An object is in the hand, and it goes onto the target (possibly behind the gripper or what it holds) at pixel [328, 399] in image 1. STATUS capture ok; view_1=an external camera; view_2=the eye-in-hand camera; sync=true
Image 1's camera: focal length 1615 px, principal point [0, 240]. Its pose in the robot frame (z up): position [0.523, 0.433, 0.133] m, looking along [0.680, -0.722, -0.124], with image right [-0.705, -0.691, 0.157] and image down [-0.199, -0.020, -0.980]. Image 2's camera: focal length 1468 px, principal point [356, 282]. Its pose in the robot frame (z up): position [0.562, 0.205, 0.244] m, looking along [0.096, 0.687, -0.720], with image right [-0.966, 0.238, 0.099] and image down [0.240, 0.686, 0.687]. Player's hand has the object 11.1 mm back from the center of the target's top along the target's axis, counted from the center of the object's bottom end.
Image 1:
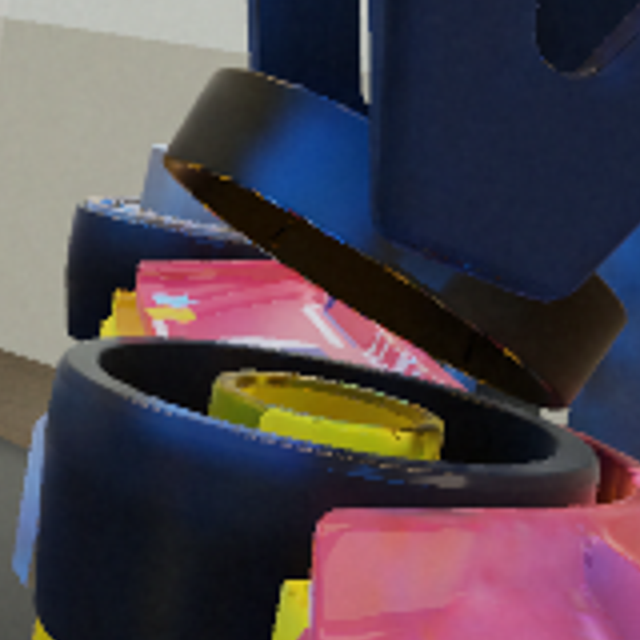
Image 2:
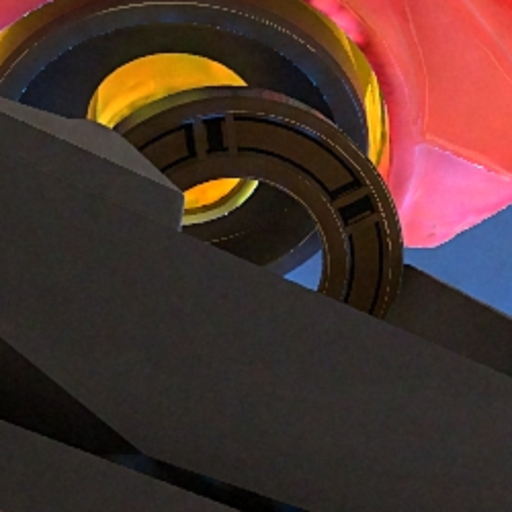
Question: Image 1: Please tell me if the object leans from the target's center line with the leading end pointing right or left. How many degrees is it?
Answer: left, 22°

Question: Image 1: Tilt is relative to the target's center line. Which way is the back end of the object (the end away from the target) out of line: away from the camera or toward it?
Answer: Away from the camera

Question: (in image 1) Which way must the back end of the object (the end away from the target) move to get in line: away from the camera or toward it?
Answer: Toward it

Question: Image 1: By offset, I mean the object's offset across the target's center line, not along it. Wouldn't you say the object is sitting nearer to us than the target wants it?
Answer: Yes

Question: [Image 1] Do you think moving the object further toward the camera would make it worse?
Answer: Yes

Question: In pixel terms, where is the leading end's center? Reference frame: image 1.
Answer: [355, 284]

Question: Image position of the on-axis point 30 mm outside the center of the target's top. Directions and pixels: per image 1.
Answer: [392, 58]

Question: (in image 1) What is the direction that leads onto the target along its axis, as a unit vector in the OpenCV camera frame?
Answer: [-0.16, 0.98, 0.12]

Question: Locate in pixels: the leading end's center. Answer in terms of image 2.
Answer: [224, 248]

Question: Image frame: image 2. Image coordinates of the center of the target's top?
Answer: [180, 163]

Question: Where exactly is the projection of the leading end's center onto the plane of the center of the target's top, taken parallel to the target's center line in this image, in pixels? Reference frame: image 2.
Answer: [221, 187]

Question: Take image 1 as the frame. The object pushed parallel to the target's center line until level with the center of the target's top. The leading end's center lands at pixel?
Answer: [330, 413]

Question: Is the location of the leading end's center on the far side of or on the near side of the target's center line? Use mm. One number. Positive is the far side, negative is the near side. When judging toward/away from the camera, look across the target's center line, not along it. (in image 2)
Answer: 4

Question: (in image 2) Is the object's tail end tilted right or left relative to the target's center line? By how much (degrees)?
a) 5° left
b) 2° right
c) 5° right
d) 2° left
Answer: c

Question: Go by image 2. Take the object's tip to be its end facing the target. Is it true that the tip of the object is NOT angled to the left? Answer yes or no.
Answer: no
